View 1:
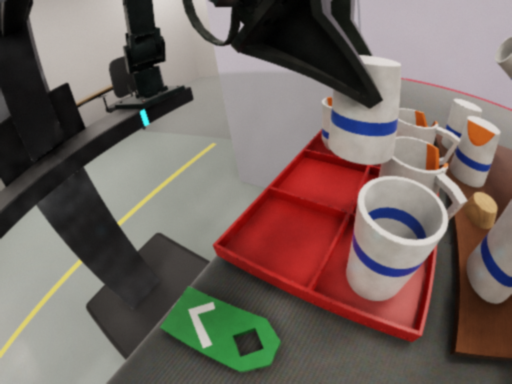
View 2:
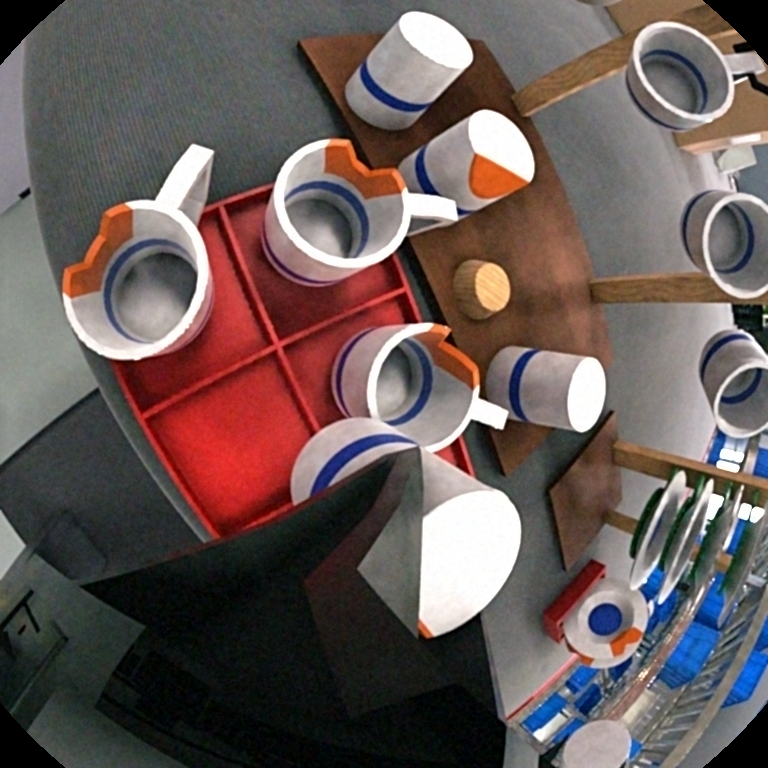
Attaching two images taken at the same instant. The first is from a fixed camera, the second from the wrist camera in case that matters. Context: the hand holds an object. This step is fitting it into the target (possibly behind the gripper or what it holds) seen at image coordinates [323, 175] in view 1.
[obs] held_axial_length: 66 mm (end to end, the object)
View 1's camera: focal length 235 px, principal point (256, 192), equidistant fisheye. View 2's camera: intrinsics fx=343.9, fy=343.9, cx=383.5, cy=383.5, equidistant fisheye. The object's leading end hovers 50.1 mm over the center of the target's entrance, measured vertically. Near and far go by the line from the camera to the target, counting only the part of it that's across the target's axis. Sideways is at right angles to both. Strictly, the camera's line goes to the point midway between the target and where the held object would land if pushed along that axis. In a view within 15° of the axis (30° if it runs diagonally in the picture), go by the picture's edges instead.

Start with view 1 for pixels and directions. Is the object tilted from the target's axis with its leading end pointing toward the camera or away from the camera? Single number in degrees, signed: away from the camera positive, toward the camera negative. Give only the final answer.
0

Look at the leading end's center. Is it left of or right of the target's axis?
Right

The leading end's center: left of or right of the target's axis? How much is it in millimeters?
Right, 31 mm

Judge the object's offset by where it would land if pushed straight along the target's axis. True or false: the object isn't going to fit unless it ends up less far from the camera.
False

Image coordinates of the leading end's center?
(361, 146)

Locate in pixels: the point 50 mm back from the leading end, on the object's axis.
(367, 82)

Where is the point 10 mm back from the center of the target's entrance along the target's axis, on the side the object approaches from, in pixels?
(323, 166)

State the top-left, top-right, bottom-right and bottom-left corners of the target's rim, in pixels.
(304, 150), (367, 165), (347, 210), (270, 186)

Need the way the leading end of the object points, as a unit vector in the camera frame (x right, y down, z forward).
[0.12, 0.77, 0.63]

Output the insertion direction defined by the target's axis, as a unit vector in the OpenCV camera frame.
[0.13, 0.77, 0.63]

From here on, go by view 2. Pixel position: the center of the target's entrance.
(243, 451)

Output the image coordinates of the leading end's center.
(355, 481)

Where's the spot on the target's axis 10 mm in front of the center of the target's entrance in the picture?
(244, 457)

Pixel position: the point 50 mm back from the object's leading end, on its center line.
(422, 543)

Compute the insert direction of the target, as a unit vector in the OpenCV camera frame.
[-0.43, -0.12, 0.90]

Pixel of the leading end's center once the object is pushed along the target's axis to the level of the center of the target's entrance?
(321, 445)

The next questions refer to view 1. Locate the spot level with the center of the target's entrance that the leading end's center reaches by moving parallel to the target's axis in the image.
(353, 196)
